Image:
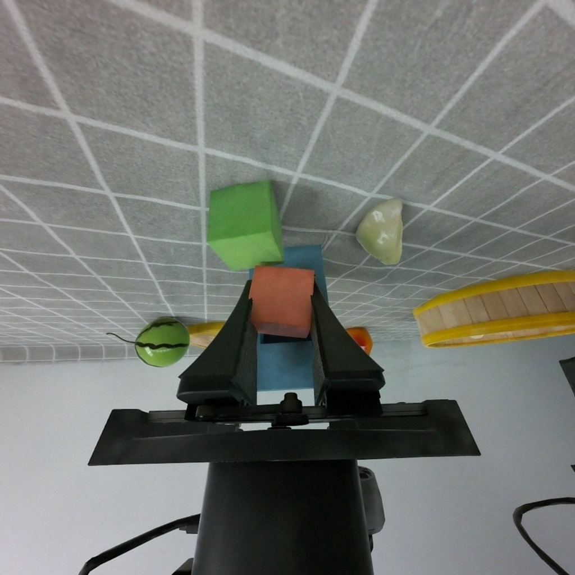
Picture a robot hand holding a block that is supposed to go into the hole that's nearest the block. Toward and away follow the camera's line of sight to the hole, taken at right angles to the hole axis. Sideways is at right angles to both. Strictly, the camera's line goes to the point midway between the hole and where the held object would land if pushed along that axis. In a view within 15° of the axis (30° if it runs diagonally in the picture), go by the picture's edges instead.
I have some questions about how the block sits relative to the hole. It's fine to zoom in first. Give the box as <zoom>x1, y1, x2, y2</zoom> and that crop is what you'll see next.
<zoom>270, 260, 380, 370</zoom>
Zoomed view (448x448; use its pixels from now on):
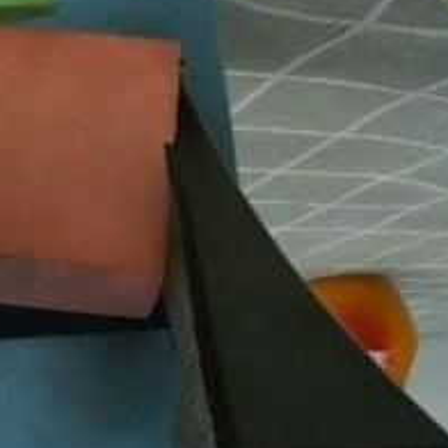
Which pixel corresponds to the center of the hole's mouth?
[60, 233]
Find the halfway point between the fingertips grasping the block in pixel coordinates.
[49, 108]
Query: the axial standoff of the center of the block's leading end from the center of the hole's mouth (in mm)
6.0
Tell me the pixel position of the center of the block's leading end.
[54, 210]
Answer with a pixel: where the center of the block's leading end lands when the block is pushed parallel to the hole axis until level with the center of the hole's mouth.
[59, 219]
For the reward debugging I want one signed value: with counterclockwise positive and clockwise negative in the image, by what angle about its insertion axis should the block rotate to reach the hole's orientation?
9°
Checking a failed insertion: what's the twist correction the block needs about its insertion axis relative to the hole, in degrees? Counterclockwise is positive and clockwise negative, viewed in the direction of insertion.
9°
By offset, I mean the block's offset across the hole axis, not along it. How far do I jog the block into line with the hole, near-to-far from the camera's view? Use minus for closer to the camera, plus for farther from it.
-2.4 mm
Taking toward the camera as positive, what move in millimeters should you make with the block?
2.4 mm
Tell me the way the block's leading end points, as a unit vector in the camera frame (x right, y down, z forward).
[0.02, 0.39, 0.92]
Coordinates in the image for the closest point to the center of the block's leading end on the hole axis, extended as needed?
[55, 225]
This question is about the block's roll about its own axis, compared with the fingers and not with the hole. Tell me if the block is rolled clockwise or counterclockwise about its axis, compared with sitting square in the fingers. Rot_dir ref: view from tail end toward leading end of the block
Clockwise
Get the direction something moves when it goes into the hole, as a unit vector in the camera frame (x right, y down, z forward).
[0.13, 0.37, 0.92]
